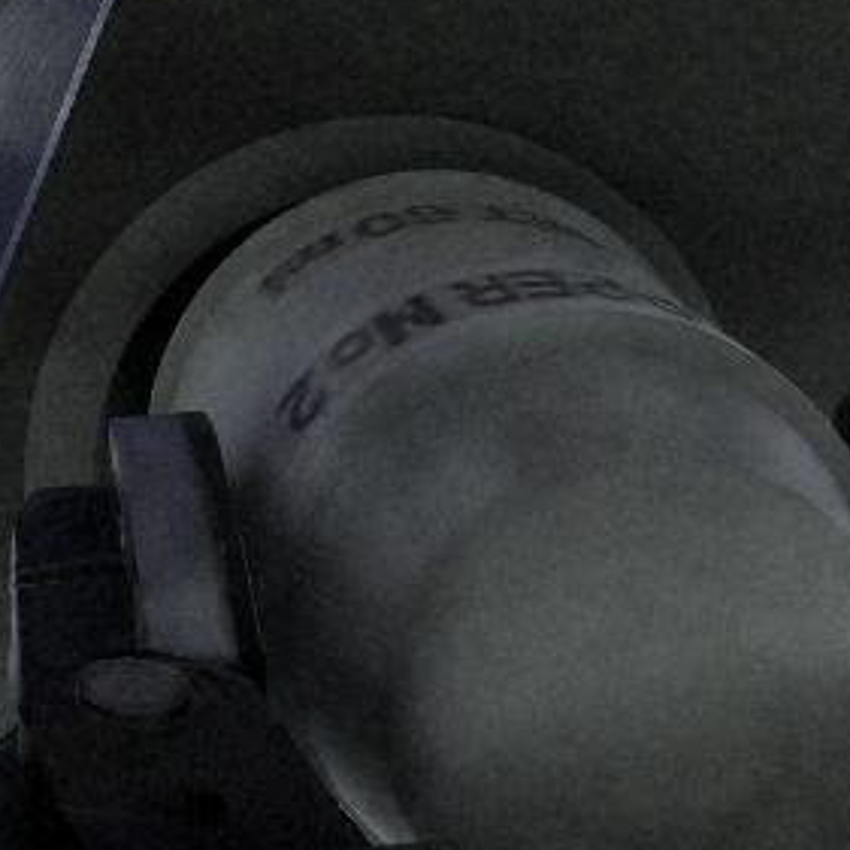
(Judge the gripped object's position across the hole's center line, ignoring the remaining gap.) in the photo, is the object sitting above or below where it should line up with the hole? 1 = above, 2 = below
1
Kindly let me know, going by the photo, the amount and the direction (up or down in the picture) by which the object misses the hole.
Up, 2.3 mm
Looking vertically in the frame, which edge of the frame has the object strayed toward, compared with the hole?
The top edge
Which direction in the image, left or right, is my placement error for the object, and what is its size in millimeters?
Right, 3.2 mm
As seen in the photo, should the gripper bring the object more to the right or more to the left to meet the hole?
It should bring it more to the left.
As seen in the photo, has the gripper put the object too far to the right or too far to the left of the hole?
It has put it too far to the right.
